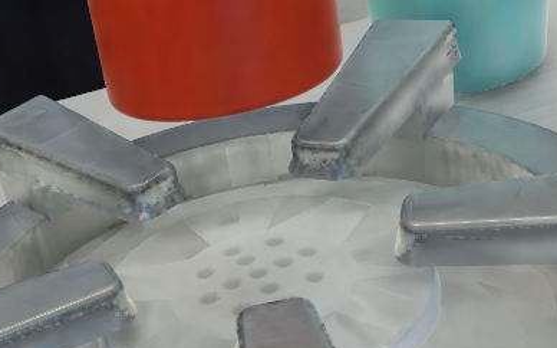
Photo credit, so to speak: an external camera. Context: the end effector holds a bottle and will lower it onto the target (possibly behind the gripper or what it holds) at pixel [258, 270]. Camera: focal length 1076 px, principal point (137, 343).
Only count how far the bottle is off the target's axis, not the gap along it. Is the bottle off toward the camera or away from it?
away

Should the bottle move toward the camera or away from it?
toward

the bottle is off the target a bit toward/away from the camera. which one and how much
away, 5.0 mm

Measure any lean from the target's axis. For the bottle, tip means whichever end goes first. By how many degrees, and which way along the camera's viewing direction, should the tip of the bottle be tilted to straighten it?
6° away from the camera
